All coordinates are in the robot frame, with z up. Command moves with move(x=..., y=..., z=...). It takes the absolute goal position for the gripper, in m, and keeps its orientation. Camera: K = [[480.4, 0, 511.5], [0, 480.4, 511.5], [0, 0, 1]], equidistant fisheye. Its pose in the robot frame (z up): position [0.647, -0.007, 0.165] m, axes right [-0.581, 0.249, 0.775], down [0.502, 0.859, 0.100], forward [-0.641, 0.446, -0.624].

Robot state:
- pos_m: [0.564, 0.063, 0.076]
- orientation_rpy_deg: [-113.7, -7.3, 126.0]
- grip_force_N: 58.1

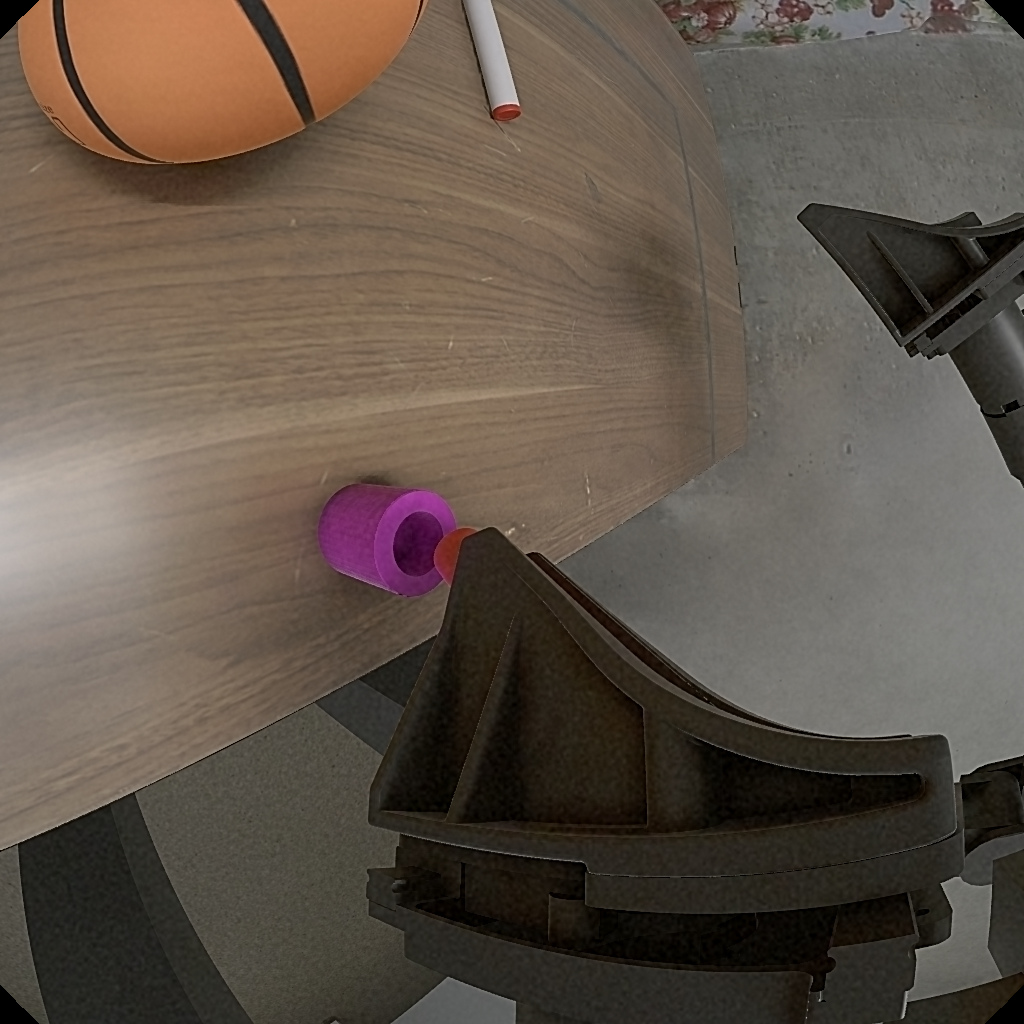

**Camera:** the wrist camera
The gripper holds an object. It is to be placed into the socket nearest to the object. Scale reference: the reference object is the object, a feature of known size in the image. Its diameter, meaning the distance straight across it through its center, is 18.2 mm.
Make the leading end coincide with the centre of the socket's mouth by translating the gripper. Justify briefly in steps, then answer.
Now at [0.564, 0.063, 0.076]
Move by [0.001, 0.000, -0.019]
x: 0.564 + 0.001 = 0.565
y: 0.063 + 0.000 = 0.063
z: 0.076 - 0.019 = 0.057
Final answer: move(x=0.565, y=0.063, z=0.057)

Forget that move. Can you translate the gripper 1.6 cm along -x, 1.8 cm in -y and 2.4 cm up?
move(x=0.548, y=0.045, z=0.100)

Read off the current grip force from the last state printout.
58.1 N
